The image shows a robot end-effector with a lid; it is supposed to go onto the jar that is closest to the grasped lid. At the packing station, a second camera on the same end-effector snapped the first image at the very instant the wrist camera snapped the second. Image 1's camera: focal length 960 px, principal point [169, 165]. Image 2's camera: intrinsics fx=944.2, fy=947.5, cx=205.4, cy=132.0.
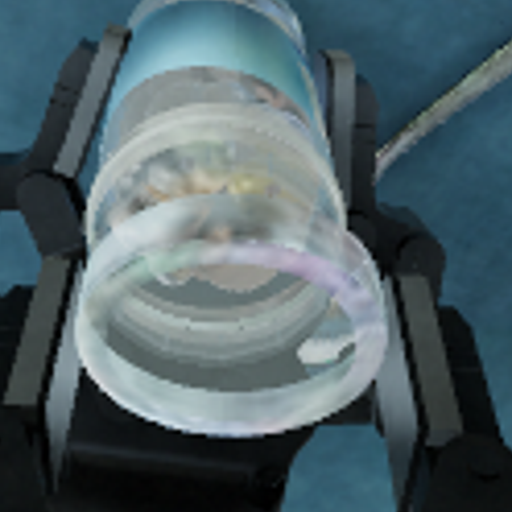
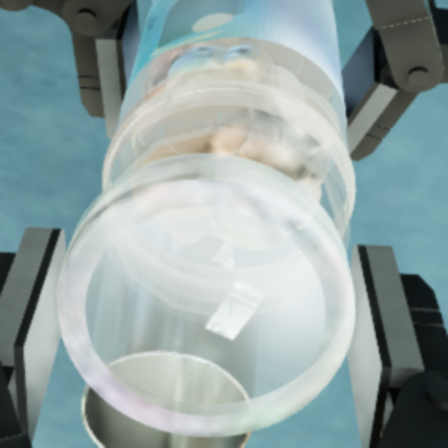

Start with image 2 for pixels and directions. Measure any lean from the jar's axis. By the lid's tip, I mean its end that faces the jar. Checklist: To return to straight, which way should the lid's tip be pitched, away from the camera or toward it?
The tip should be pitched 10° toward the camera.

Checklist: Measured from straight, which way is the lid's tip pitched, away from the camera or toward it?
The tip is pitched 10° away from the camera.

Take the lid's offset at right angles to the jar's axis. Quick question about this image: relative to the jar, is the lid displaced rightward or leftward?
It's displaced leftward.

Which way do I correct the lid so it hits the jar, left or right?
right

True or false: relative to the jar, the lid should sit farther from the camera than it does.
False

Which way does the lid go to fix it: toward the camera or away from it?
Toward the camera, 3 mm.

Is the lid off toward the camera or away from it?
away
